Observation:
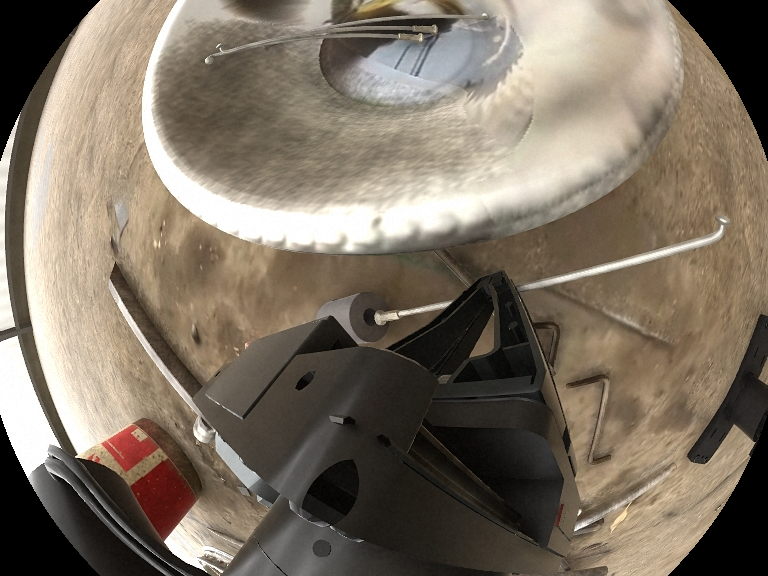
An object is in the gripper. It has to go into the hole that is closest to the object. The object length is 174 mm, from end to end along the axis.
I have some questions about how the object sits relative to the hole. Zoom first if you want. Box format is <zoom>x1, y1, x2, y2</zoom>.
<zoom>330, 260, 430, 360</zoom>
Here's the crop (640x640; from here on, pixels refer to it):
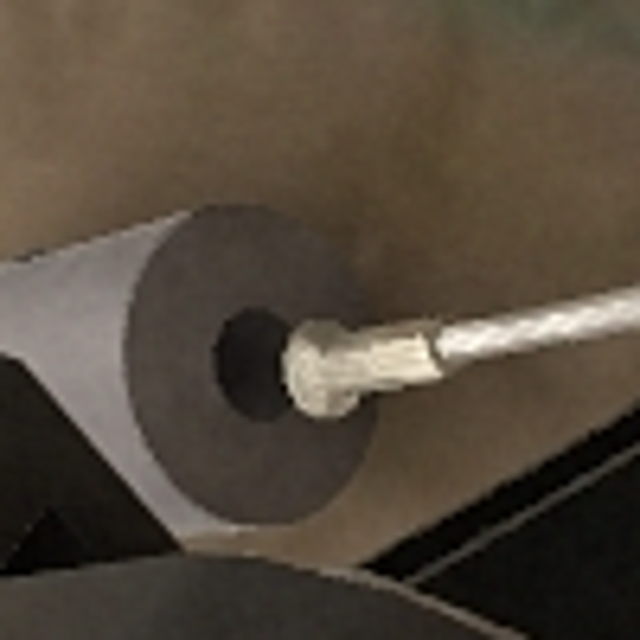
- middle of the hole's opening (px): [259, 364]
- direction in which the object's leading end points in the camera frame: [-0.65, 0.20, 0.73]
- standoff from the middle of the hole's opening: 1.7 mm

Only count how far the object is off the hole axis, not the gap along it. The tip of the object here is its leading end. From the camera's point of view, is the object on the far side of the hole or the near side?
The far side

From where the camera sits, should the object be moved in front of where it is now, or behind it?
in front
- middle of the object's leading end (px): [311, 371]
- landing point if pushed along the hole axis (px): [299, 373]
